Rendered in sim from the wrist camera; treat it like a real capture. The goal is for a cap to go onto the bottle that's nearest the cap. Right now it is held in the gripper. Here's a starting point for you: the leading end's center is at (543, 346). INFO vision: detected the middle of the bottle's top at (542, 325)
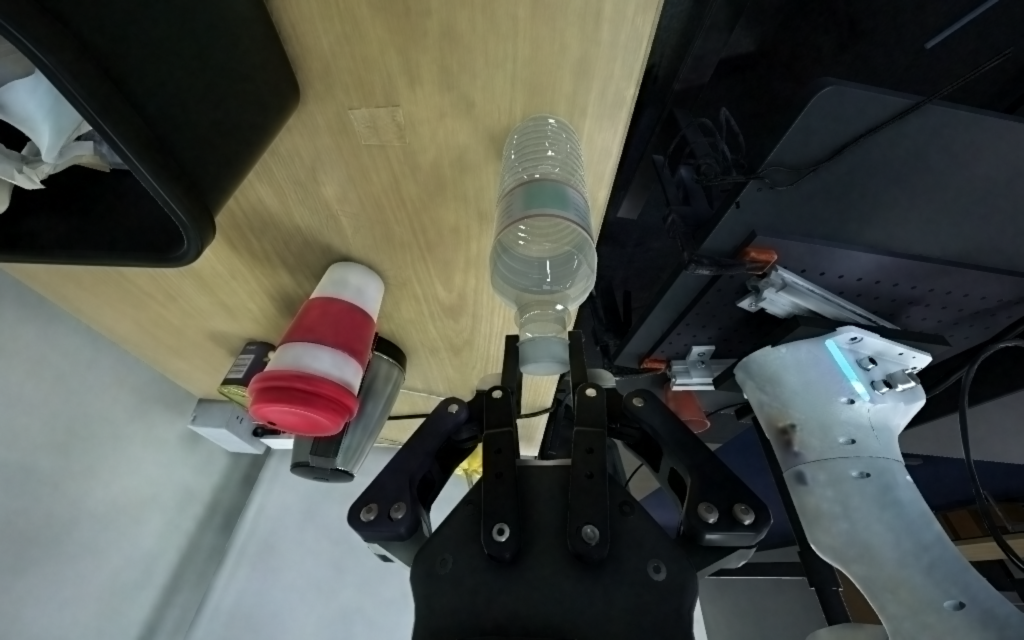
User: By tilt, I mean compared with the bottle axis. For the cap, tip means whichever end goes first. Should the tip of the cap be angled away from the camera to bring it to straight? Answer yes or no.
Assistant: yes

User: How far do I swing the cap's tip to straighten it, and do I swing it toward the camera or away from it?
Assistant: 13°, away from the camera

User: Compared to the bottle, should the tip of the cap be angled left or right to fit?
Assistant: Right.

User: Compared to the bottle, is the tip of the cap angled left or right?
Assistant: Left.

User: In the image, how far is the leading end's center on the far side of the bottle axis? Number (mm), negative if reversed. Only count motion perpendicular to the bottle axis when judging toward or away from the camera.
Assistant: 3

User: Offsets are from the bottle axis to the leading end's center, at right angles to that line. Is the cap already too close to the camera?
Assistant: No

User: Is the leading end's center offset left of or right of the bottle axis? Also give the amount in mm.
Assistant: 0 mm
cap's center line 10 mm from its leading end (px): (544, 364)

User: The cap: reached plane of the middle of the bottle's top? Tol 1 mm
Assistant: no
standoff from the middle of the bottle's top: 11 mm
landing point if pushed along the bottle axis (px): (543, 329)
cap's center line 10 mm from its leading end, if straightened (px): (543, 363)
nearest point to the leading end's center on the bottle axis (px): (542, 342)
